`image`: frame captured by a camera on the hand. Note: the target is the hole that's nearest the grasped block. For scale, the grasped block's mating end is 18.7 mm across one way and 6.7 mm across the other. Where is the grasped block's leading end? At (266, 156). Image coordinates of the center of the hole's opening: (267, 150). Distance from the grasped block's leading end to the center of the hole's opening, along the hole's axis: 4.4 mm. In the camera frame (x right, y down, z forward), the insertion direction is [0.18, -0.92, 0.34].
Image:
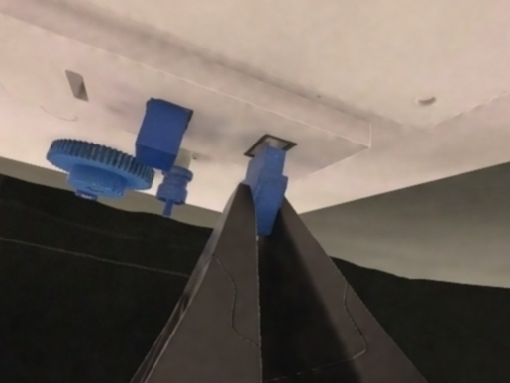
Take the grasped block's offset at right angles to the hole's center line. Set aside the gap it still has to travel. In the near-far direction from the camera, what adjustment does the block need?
Move it farther from the camera.
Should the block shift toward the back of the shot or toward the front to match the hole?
Toward the back
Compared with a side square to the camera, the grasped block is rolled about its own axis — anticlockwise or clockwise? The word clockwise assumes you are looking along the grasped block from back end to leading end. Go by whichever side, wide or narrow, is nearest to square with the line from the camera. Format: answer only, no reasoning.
Clockwise
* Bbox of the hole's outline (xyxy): [247, 136, 291, 161]
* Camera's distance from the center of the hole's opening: 11.1 cm
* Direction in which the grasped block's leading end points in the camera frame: [0.19, -0.92, 0.33]
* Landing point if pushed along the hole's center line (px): (267, 145)
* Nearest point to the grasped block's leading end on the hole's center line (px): (265, 161)
